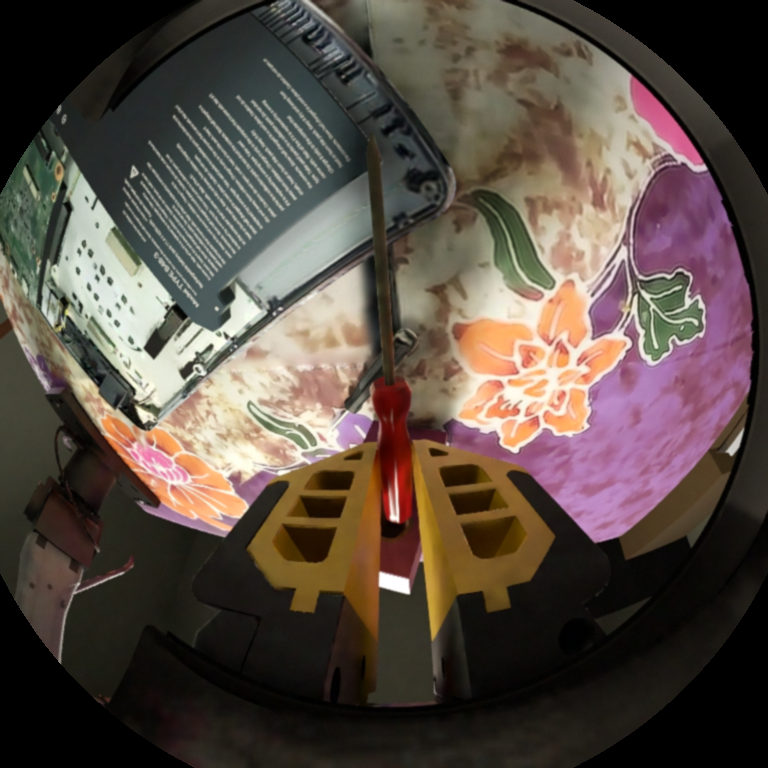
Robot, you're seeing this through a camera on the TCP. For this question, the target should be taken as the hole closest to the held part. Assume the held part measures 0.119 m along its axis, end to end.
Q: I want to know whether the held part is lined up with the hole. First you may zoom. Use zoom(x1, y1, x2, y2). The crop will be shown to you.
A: zoom(310, 430, 470, 590)
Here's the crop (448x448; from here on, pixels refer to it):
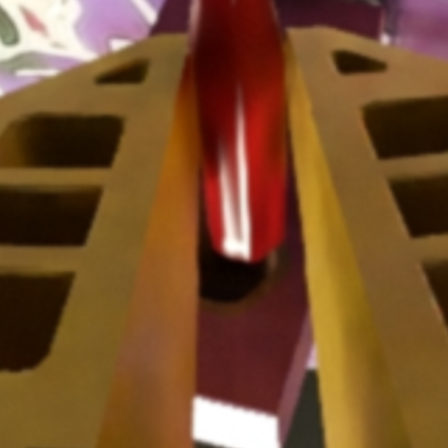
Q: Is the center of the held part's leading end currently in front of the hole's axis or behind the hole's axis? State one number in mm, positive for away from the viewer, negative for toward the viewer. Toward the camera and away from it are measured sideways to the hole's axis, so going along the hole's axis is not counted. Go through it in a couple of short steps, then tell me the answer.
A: Leading end at (248, 241), hole at (221, 252)
Gap along the axis ≈ 8.3 mm
Pushed straight in, it lands at (250, 265)
Its miss has a component of 16.7 px toward the viewer
Scale that way ≈ 6.03 px/mm
Offset = 16.7 / 6.03 = 2.8 mm
Answer: -2.8
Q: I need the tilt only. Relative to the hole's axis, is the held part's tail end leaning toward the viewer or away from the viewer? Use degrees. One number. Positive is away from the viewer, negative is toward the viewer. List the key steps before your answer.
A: If it were straight, the held part would be seen about 26° from end-on
It's seen about 35° from end-on
Its tail end leans 35 - 26 = 9° away from the viewer, so its leading end points toward the viewer
Answer: 9
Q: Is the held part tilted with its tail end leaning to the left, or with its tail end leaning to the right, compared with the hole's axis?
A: Right
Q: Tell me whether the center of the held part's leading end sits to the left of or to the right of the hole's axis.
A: Right
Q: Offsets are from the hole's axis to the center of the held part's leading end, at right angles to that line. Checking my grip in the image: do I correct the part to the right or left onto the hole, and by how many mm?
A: Left, 3.9 mm
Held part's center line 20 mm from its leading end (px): (241, 146)
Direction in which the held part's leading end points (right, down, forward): [0.07, 0.87, 0.49]
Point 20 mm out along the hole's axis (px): (210, 187)
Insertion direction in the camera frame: [0.09, 0.78, 0.62]
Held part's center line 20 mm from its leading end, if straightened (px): (239, 168)
